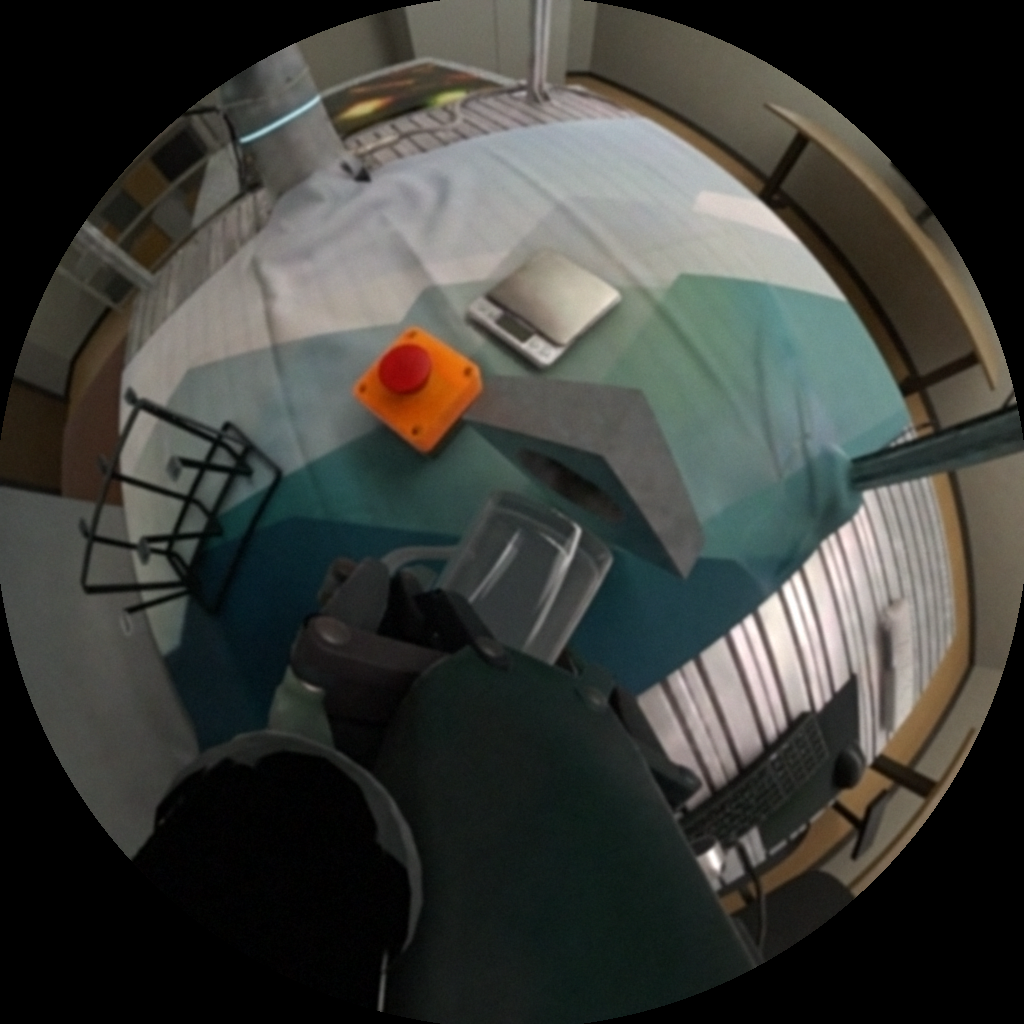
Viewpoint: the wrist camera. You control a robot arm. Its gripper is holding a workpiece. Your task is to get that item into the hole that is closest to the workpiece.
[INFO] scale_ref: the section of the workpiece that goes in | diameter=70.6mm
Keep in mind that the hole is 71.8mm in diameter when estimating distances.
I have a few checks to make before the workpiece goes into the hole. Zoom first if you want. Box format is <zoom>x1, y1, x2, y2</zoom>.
<zoom>440, 390, 720, 670</zoom>
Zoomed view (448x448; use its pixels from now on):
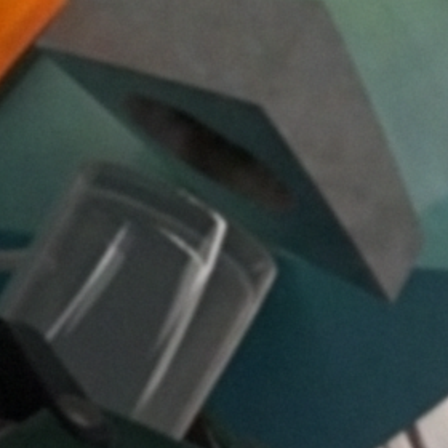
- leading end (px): (176,220)
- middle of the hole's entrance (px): (206,155)
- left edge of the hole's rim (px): (119,101)
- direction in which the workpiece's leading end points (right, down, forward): [0.50, -0.84, 0.21]
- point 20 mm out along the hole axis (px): (176,203)
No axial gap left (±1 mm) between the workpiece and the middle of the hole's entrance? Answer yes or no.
no
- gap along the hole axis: 26 mm
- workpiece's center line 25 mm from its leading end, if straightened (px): (133,287)
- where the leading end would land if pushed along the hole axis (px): (219,151)
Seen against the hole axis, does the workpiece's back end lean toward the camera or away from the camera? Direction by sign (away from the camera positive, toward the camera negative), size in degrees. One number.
-7.7
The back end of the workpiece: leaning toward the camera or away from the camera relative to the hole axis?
toward
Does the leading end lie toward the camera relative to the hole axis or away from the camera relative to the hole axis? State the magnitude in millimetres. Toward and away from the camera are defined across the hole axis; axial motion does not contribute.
Hard to tell from this view: somewhere between 18 mm toward and 6 mm toward. I'd look again from closer, or from another side.
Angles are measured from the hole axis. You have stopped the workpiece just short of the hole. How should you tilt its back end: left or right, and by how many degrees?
Left, 2.8°
